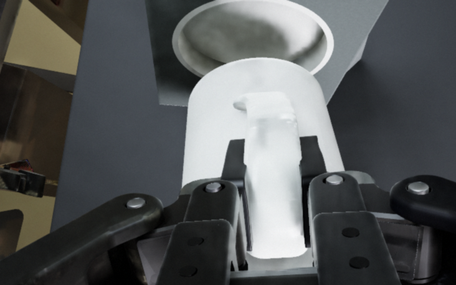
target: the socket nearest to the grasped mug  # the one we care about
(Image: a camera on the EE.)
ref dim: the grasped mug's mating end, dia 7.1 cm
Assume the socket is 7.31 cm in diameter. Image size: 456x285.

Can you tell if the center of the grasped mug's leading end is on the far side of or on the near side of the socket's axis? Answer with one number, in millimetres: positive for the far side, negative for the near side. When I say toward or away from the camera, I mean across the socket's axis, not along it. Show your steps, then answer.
Leading end at (254, 102), socket at (252, 49)
Gap along the axis ≈ 17.7 mm
Pushed straight in, it lands at (255, 72)
Its miss has a component of 22.8 px to the far side
Scale that way ≈ 1.06 px/mm
Offset = 22.8 / 1.06 = 21.5 mm
Answer: 21.5
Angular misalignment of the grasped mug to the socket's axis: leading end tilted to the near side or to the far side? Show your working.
If it were straight, the grasped mug would be seen about 62° from end-on
It's seen about 52° from end-on
Its tail end leans 62 - 52 = 10° to the near side, so its leading end points to the far side
Answer: Far side
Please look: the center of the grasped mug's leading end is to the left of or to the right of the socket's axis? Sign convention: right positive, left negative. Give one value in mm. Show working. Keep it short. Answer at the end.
Leading end at (254, 102), socket at (252, 49)
Gap along the axis ≈ 17.7 mm
Pushed straight in, it lands at (255, 72)
Its miss has a component of 4.6 px right
Scale that way ≈ 1.94 px/mm
Offset = 4.6 / 1.94 = 2.4 mm
Answer: 2.4
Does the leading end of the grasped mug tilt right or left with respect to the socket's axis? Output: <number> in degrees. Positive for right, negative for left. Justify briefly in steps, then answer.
Leading end at (254, 102)
50 mm back along its center line: (262, 186)
If it were straight, that would be at (252, 193)
The difference has a component of 10.3 px right
At about 2.11 px/mm, that's 10.3 / 2.11 = 4.9 mm
Its tail end leans asin(4.9 / 50) = 6° that way, so its leading end points left
Answer: -6
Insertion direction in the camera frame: [0.05, -0.93, 0.37]
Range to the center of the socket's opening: 23.5 cm
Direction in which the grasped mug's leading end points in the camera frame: [-0.04, -0.84, 0.54]
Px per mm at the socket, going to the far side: 1.2
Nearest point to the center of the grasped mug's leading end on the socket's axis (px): (250, 81)
